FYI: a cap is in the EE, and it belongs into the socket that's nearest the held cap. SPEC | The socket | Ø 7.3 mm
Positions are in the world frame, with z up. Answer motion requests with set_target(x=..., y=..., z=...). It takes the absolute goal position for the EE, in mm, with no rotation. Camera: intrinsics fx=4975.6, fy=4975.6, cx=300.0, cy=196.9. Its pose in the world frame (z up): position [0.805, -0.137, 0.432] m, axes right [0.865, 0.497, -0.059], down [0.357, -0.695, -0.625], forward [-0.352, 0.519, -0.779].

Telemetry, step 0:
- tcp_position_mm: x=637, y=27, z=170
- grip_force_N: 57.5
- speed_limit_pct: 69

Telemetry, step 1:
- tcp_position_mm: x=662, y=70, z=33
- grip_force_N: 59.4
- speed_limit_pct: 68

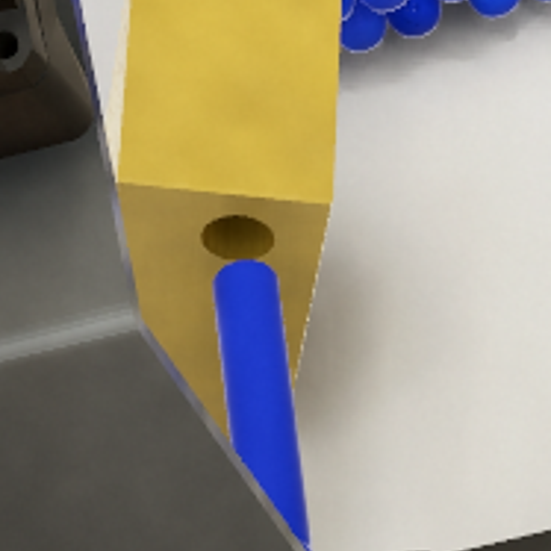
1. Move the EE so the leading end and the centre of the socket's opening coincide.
set_target(x=658, y=75, z=32)
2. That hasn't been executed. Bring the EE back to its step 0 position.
set_target(x=637, y=27, z=170)
